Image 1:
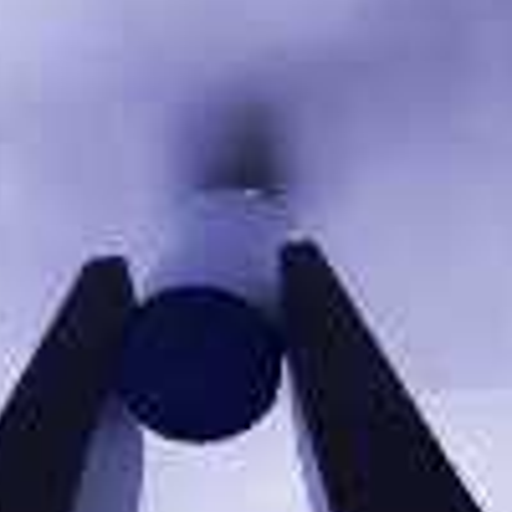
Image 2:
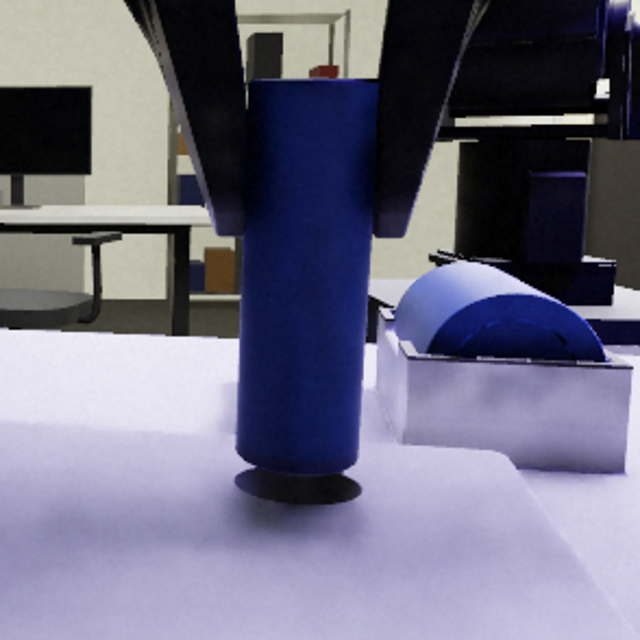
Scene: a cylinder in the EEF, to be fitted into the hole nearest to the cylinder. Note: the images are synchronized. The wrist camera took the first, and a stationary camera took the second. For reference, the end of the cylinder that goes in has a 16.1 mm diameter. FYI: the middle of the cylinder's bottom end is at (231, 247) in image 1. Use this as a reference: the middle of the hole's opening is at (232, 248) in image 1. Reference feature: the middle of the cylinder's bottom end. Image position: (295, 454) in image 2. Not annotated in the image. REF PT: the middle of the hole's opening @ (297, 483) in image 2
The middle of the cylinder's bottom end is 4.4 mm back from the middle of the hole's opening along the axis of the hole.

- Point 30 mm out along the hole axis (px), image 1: (220, 331)
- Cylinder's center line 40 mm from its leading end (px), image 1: (206, 338)
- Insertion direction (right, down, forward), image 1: [0.06, -0.21, 0.98]
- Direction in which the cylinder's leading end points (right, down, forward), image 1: [0.08, -0.12, 0.99]
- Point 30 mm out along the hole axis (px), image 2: (304, 264)
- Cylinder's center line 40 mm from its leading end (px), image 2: (309, 155)
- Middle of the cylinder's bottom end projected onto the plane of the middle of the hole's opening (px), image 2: (294, 486)
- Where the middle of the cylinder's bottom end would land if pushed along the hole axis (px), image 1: (233, 237)
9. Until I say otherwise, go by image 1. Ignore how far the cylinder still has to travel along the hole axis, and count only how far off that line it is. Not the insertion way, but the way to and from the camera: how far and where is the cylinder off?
1.5 mm too close to the camera
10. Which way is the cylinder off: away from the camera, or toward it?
toward
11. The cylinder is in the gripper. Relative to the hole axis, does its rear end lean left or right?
Left
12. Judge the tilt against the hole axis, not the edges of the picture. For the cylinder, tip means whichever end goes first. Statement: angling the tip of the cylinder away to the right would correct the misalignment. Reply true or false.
false
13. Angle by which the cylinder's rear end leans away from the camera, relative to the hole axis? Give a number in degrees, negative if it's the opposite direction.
-4.6
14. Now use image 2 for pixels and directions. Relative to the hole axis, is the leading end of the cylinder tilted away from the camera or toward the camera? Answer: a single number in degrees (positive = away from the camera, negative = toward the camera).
4.9
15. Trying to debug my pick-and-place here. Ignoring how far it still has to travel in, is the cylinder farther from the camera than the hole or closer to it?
Closer
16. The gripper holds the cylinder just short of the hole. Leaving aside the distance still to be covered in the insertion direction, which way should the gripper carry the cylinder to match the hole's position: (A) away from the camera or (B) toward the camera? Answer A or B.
A
